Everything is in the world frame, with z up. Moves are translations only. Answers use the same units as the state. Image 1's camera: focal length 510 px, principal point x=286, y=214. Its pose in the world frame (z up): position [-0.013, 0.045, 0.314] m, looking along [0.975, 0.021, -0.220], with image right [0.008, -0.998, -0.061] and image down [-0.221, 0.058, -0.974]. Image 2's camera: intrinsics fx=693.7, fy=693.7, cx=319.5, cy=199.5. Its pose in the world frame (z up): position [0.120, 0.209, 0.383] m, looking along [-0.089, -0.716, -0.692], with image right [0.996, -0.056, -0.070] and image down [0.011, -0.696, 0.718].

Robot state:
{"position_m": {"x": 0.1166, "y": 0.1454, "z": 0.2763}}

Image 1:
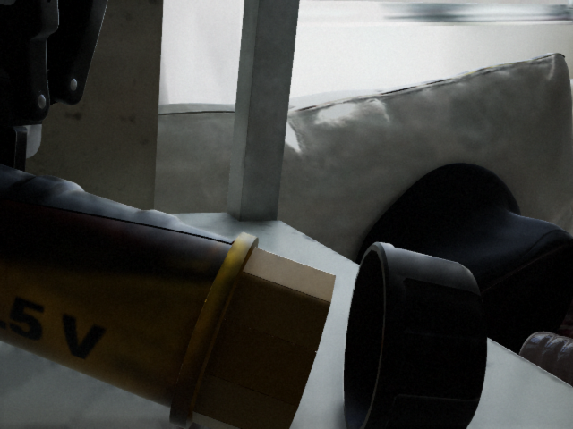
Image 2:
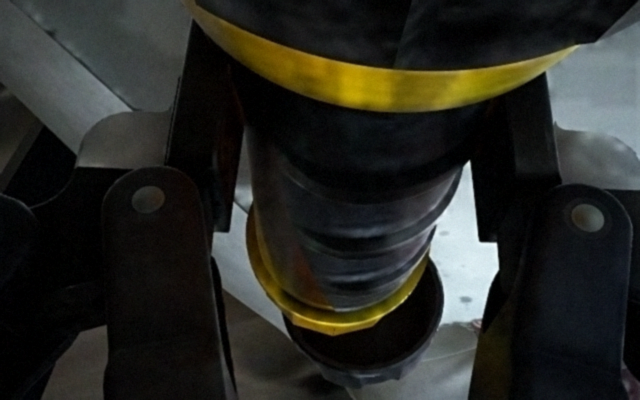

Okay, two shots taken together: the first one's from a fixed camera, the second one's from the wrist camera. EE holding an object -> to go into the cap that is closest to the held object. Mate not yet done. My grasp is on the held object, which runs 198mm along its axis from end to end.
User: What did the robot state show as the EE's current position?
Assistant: {"x": 0.1166, "y": 0.1454, "z": 0.2763}
